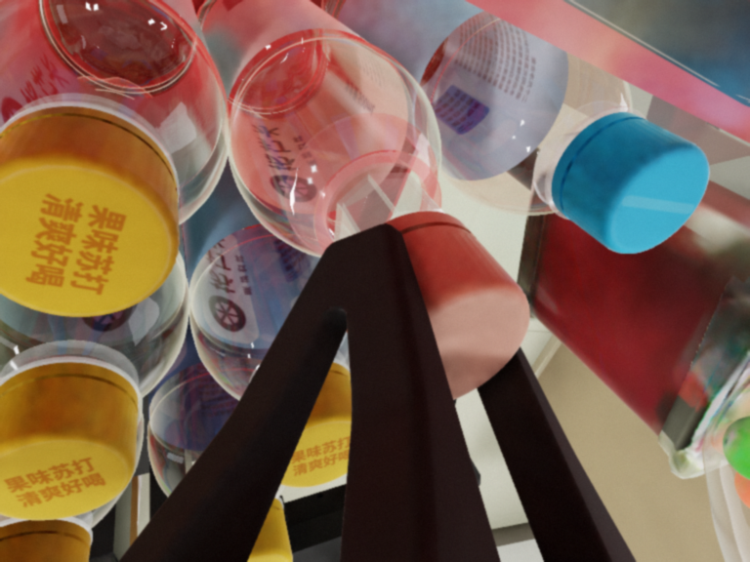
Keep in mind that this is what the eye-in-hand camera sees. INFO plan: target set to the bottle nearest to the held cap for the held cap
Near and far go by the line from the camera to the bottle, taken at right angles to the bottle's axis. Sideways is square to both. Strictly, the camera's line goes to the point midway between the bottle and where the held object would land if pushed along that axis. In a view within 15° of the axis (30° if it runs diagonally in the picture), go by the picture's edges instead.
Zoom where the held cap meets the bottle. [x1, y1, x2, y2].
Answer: [270, 110, 550, 390]
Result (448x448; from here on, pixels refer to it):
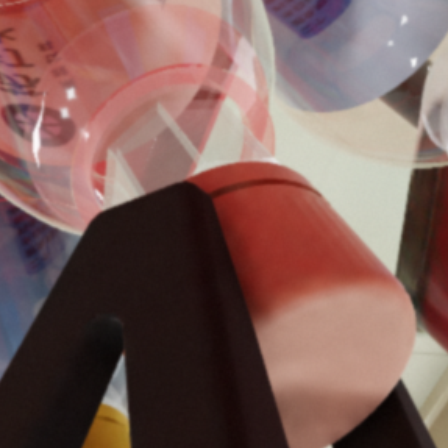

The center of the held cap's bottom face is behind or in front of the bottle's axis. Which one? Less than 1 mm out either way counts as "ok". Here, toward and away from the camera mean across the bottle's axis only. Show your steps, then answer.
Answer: Leading end at [217, 267], bottle at [225, 237]
Gap along the axis ≈ 7.9 mm
Pushed straight on, it lands at [193, 231]
Its miss has a component of 22.0 px toward the viewer
Scale that way ≈ 5.84 px/mm
Offset = 22.0 / 5.84 = 3.8 mm
Final answer: in front

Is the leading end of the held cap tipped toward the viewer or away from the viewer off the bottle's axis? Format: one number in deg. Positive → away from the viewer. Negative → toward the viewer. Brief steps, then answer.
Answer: If it were straight, the held cap would be seen about 44° from end-on
It's seen about 48° from end-on
Its tail end leans 48 - 44 = 4° away from the viewer, so its leading end points toward the viewer
Final answer: -4

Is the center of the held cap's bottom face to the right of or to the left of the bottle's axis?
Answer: left

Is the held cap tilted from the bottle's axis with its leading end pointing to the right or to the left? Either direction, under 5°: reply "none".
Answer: none

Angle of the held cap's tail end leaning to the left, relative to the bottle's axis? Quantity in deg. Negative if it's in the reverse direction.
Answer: -1
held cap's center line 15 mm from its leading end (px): [277, 354]
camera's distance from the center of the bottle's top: 10.4 cm
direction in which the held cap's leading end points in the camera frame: [-0.38, -0.62, 0.68]
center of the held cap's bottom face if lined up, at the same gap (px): [250, 272]
